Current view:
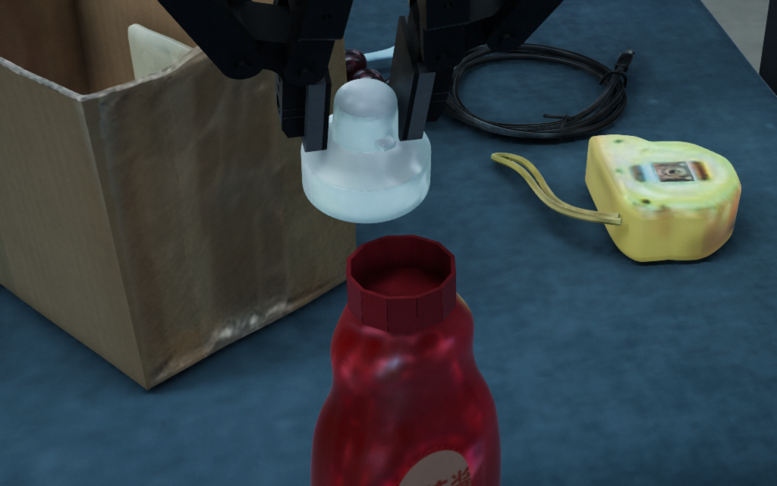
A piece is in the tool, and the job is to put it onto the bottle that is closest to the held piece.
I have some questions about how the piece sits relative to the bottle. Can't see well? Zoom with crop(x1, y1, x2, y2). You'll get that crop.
crop(220, 60, 560, 400)
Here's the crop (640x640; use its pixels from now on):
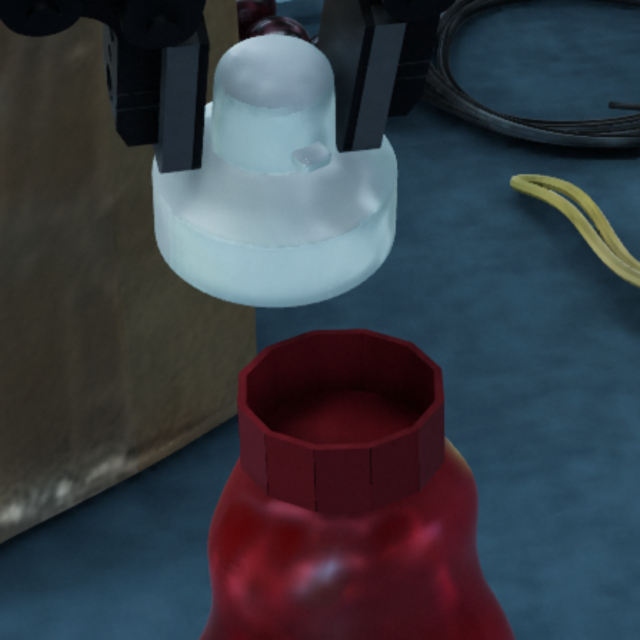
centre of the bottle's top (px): (340, 386)
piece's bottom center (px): (275, 228)
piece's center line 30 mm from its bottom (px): (274, 91)
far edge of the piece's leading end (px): (274, 152)
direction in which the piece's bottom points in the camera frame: [0.00, 0.73, 0.69]
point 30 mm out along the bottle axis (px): (336, 239)
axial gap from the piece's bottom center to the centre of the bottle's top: 18 mm
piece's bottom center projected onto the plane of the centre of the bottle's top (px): (278, 314)

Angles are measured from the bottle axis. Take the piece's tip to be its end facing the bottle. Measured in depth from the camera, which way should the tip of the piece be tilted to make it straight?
Toward the camera

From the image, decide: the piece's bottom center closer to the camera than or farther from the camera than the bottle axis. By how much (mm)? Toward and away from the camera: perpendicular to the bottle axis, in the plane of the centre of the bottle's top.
farther, 23 mm

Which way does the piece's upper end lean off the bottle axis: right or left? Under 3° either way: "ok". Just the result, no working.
ok
